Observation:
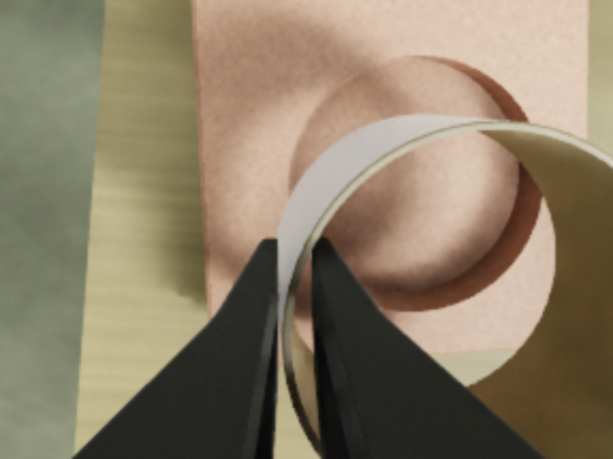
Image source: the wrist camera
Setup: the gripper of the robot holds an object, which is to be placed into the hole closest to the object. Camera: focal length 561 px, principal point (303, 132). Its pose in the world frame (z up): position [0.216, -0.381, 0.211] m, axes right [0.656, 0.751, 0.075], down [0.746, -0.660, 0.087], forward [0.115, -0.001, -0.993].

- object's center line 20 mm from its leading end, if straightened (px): (444, 286)

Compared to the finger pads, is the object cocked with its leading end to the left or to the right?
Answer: left
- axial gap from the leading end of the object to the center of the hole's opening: 23.2 mm

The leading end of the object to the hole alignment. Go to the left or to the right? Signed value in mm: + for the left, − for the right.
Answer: -5.7

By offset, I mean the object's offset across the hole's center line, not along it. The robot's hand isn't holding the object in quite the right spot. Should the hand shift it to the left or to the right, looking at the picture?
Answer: It should shift it to the right.
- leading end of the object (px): (420, 260)
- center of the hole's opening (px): (418, 186)
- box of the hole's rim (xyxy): [288, 55, 543, 312]

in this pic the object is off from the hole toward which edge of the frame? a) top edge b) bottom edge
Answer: b
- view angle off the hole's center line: 19°

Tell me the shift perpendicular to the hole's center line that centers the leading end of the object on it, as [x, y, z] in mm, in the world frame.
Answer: [-8.4, 14.9, 0.0]

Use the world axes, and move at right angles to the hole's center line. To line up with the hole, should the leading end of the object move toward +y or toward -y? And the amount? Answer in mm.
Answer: +y, 14.9 mm
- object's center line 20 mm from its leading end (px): (444, 284)
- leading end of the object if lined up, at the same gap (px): (442, 201)

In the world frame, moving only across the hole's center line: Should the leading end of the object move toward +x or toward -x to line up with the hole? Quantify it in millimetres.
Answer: -x, 8.4 mm

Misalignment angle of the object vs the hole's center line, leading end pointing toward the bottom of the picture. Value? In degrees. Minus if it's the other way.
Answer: 2

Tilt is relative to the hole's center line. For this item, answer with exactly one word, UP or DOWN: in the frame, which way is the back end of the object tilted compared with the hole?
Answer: UP

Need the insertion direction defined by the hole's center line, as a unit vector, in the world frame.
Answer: [0.00, 0.00, -1.00]
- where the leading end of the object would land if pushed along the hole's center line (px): (399, 237)
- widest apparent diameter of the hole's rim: 260 px
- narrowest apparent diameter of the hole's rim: 250 px
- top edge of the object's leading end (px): (421, 114)
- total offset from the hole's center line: 17.1 mm
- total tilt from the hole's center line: 2°
